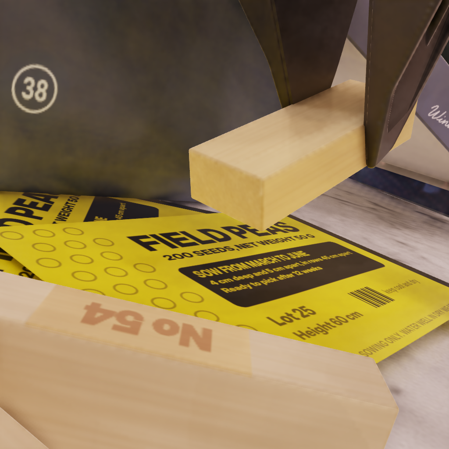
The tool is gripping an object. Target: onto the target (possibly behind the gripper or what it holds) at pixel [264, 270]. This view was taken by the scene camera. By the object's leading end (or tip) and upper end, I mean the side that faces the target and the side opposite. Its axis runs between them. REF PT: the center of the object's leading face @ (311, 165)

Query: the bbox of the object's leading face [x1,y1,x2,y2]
[190, 119, 411, 233]
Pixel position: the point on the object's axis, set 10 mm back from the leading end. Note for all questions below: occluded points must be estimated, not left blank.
(313, 134)
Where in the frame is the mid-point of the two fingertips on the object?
(337, 142)
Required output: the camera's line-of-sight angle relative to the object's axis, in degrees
64°
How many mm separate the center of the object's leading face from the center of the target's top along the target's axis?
39.1 mm
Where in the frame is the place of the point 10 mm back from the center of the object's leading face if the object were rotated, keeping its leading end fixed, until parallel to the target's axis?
(321, 133)
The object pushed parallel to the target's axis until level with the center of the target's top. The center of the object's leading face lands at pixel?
(275, 284)
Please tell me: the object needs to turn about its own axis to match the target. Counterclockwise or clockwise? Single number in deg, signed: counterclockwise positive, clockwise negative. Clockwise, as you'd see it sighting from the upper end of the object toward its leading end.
1
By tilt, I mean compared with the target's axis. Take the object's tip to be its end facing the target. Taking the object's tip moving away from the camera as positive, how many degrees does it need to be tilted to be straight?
-20°
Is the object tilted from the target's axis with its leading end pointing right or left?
right
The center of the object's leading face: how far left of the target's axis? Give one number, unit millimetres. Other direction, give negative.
-4.9
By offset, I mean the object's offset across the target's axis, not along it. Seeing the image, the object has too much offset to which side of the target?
The right
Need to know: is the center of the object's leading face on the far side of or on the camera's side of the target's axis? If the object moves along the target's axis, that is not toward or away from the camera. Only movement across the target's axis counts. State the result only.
camera's side
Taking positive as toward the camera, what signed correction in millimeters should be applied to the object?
-9.8 mm
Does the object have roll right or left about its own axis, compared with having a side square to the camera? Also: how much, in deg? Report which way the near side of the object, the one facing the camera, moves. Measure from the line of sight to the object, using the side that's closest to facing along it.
left, 34°
